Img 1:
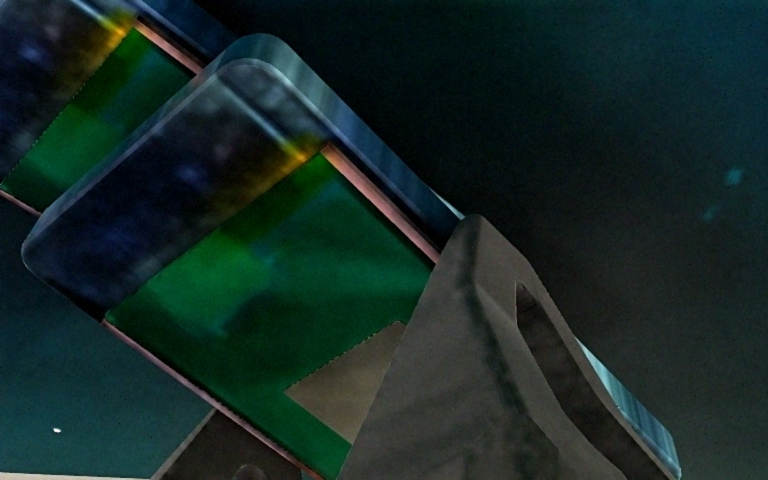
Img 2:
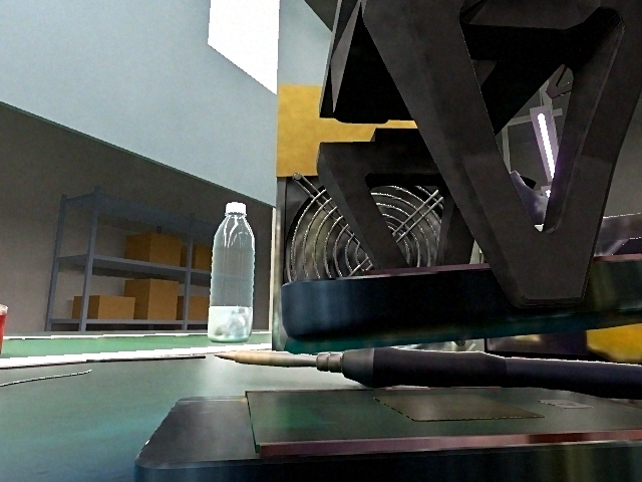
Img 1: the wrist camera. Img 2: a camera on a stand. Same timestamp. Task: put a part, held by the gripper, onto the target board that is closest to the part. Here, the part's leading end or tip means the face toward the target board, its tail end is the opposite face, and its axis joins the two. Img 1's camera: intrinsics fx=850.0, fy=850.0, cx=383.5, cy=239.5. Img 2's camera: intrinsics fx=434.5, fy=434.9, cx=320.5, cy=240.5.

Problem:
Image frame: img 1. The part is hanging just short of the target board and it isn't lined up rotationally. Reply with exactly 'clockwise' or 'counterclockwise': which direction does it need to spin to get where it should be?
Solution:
counterclockwise
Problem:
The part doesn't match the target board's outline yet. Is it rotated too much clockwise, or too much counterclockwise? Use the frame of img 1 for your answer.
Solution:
It's rotated too much clockwise.
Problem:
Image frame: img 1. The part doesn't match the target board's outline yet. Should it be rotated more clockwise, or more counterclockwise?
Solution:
It should be rotated more counterclockwise.
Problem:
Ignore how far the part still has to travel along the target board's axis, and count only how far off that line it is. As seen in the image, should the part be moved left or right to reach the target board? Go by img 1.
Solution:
Left
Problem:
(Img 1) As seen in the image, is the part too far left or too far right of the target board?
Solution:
Too far right
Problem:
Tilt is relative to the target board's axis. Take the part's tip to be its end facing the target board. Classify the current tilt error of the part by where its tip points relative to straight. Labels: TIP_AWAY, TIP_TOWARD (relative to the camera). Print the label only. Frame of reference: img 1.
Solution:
TIP_AWAY
